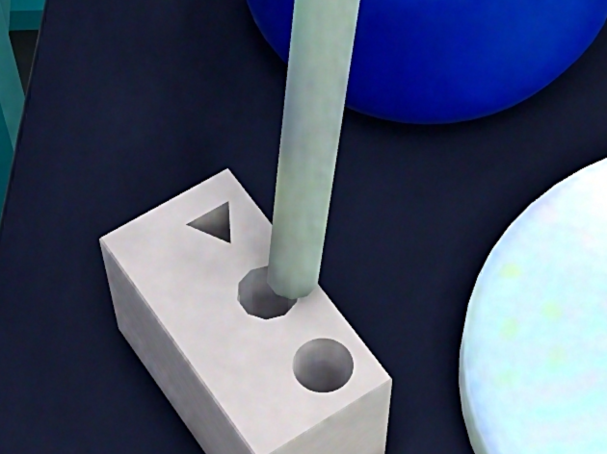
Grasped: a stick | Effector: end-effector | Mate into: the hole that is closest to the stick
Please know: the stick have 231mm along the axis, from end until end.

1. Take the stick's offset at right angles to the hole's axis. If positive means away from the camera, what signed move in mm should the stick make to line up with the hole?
-3.1 mm
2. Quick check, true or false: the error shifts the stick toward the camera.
False
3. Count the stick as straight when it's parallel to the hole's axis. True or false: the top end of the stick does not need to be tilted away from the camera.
True
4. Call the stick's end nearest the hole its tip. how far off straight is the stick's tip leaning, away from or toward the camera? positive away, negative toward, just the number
-3°
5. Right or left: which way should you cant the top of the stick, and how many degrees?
Left, 4 degrees
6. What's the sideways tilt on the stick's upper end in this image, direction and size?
Right, 4°
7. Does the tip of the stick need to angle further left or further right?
Further right
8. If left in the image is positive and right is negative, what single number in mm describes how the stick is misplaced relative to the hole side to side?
-6.2 mm
